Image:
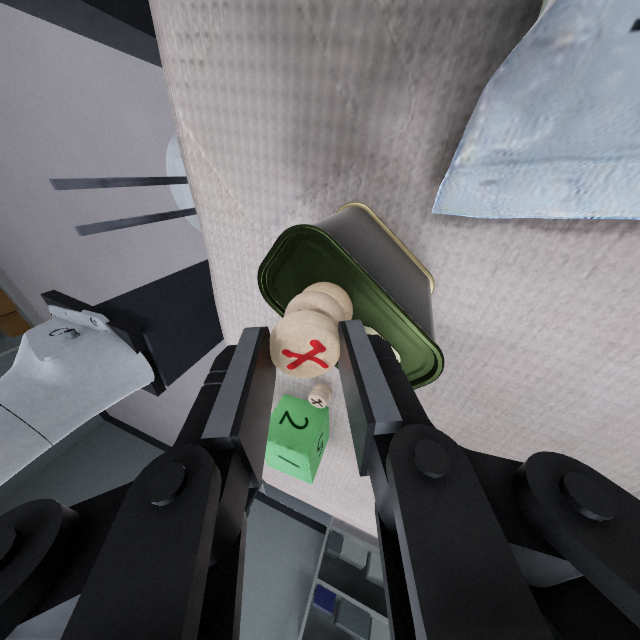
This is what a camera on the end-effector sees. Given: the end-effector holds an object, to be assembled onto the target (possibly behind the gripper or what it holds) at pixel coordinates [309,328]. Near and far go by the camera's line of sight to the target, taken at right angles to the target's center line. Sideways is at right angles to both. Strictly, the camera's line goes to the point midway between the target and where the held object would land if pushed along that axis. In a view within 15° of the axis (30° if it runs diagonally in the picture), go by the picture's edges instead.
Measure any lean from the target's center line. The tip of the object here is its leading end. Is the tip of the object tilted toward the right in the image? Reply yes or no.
no
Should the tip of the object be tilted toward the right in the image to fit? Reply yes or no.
yes
